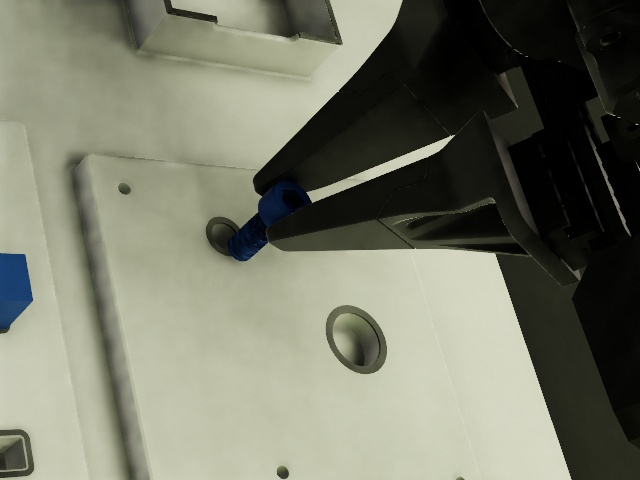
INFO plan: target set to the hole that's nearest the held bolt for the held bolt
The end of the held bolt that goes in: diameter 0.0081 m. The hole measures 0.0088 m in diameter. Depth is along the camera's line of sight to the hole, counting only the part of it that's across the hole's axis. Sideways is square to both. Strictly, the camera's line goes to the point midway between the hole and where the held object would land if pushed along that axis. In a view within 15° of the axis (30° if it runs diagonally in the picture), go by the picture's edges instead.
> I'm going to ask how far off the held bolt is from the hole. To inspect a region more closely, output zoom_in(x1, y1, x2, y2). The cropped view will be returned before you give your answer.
zoom_in(210, 200, 320, 310)
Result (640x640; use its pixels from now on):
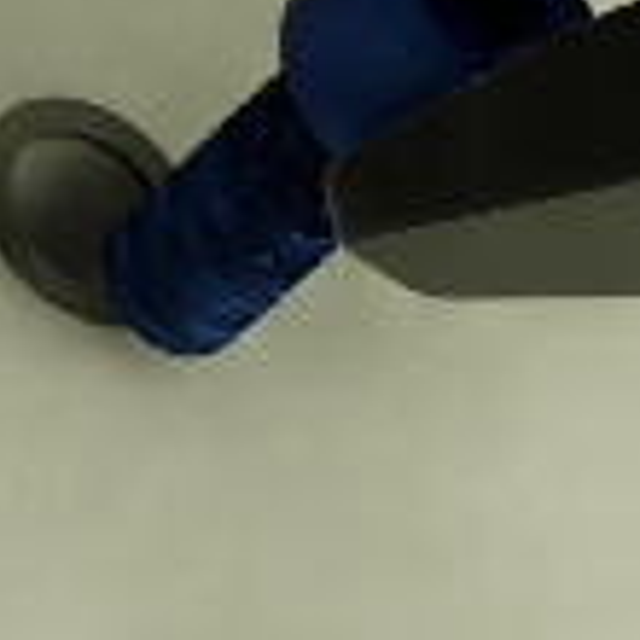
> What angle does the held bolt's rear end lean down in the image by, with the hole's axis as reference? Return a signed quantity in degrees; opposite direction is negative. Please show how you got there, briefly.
Leading end at (167, 289)
20 mm back along its center line: (386, 88)
If it were straight, that would be at (387, 94)
The difference has a component of 4.7 px up in the image
At about 21.46 px/mm, that's 4.7 / 21.46 = 0.2 mm
Its rear end leans asin(0.2 / 20) = 1° that way, so its leading end points down in the image
Answer: -1
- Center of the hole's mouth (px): (90, 211)
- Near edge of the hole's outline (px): (39, 256)
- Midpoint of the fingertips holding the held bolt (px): (345, 118)
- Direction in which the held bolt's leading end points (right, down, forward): [-0.56, 0.47, 0.68]
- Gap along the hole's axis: 1.3 mm
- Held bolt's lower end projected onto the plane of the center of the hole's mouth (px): (153, 301)
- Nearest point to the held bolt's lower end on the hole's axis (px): (103, 199)
